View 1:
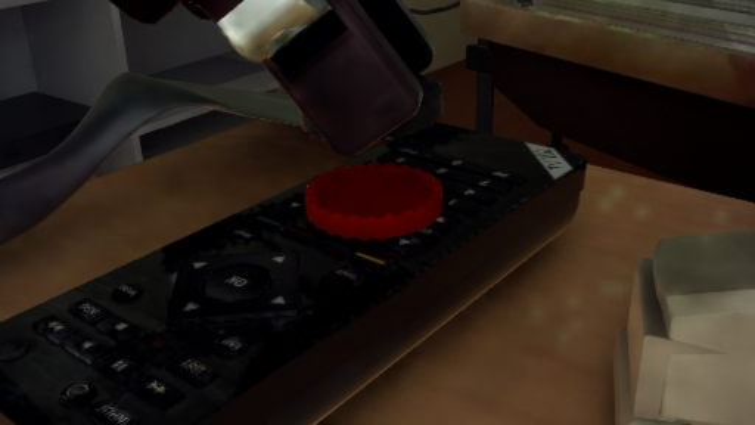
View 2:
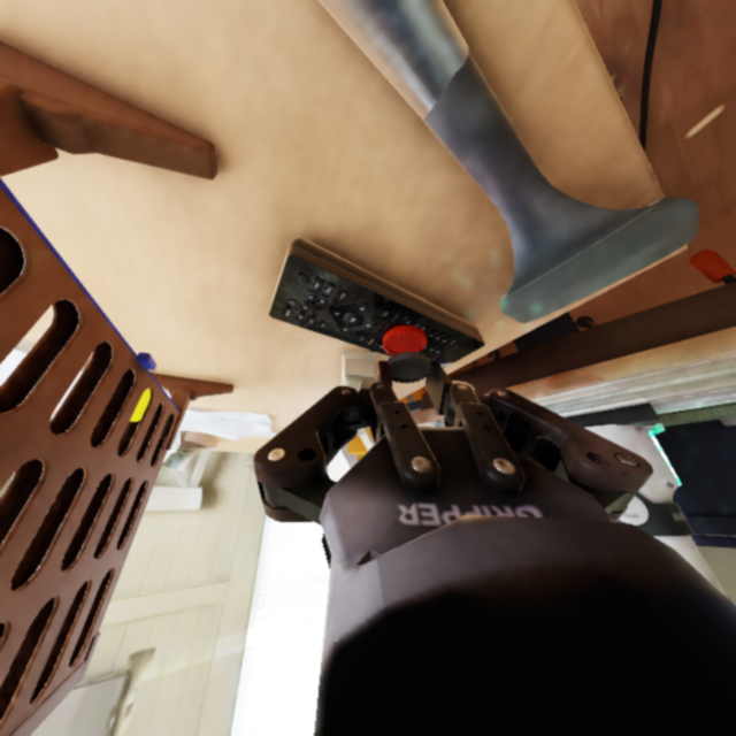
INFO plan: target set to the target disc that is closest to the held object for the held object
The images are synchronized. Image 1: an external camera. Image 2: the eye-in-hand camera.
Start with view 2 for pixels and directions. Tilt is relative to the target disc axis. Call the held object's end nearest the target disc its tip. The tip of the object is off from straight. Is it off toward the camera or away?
away
